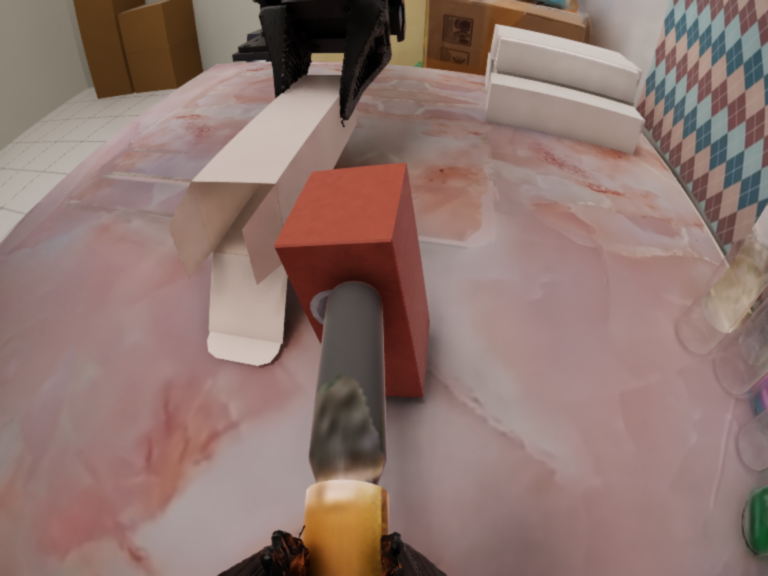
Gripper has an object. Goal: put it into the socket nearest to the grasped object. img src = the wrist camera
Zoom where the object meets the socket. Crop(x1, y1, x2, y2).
crop(190, 160, 530, 500)
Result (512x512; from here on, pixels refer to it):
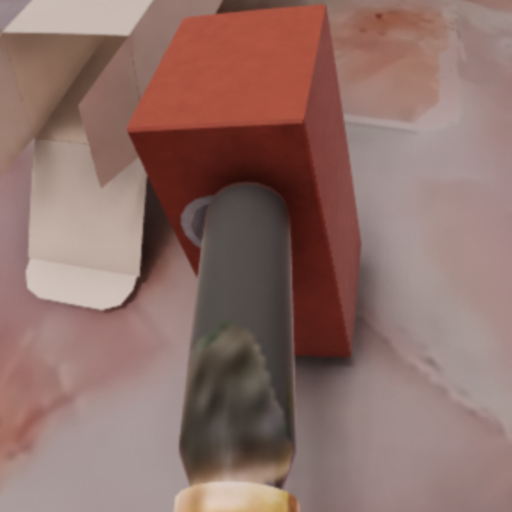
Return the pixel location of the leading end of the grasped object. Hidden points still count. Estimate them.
(248, 213)
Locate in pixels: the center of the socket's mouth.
(231, 230)
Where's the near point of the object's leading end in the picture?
(255, 180)
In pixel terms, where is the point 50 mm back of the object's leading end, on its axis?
(236, 446)
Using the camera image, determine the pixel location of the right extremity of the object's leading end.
(288, 220)
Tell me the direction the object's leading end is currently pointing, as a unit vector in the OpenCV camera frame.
[-0.02, -0.63, 0.78]
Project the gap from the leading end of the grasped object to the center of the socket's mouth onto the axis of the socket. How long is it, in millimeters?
2.5 mm
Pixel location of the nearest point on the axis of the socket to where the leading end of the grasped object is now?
(228, 239)
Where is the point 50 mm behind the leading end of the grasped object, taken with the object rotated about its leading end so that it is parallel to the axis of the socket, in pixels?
(189, 460)
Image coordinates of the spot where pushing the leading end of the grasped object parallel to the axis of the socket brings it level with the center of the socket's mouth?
(250, 203)
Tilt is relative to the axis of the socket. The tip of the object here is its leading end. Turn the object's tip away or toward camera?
toward
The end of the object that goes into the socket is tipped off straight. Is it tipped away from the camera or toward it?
away
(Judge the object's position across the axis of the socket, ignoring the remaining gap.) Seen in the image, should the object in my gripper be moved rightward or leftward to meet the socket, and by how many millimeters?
Leftward, 2.5 mm
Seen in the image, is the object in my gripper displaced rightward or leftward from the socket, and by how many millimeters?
Rightward, 2.5 mm
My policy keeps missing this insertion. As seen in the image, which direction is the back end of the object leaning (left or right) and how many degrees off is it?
Right, 7 degrees
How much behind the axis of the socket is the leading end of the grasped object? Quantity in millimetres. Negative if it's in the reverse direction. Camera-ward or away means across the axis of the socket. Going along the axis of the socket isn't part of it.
-10.0
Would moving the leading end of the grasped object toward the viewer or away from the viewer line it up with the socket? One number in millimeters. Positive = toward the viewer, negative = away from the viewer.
-10.0
